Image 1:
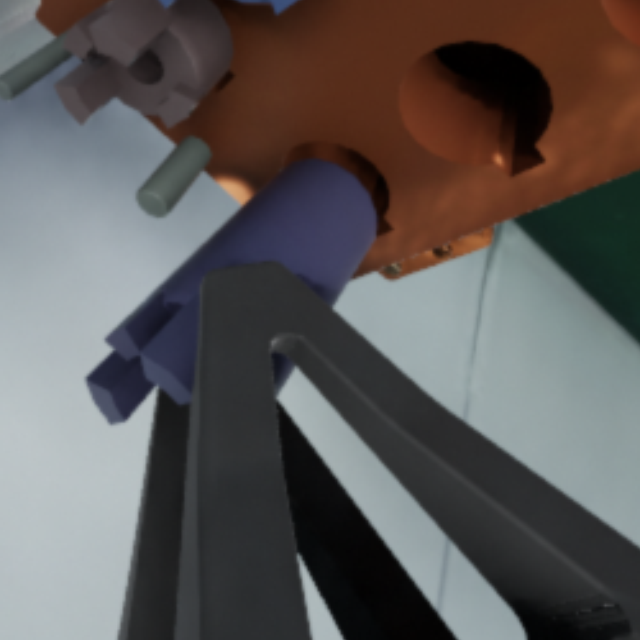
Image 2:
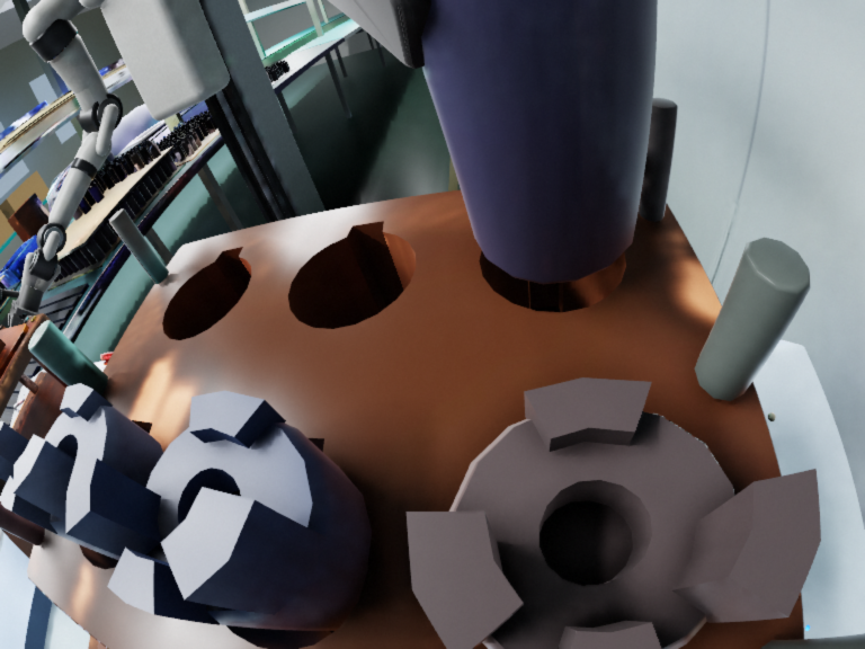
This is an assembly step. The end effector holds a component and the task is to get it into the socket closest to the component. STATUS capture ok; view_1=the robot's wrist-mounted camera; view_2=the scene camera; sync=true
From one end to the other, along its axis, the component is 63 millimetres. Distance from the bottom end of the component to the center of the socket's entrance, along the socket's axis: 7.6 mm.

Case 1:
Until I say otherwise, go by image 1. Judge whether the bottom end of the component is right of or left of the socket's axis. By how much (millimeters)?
Left, 2.1 mm
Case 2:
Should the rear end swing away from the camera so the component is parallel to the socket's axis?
Yes
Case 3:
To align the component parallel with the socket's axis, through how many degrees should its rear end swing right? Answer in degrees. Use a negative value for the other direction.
9
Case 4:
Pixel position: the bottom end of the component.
x=322, y=208
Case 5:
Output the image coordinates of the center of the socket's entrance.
x=338, y=192
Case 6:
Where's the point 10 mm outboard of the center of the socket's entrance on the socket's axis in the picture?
x=326, y=220
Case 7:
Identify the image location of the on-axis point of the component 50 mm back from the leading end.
x=199, y=357
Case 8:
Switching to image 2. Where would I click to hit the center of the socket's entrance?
x=551, y=248
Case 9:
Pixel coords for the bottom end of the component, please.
x=554, y=223
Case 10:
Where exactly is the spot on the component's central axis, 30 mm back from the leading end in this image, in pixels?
x=541, y=72
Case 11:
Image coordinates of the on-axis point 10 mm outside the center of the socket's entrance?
x=550, y=206
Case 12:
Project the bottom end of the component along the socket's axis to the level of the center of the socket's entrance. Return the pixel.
x=554, y=255
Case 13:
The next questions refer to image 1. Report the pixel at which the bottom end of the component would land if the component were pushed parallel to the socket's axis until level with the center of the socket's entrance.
x=332, y=188
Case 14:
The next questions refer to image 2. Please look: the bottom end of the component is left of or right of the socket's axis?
Right
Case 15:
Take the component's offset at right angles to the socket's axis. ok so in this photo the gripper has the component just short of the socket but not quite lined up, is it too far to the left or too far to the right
too far to the right
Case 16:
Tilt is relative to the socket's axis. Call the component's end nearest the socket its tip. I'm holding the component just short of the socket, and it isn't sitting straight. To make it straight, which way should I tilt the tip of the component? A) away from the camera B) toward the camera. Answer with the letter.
B
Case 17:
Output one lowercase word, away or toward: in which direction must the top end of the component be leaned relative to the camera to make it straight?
away
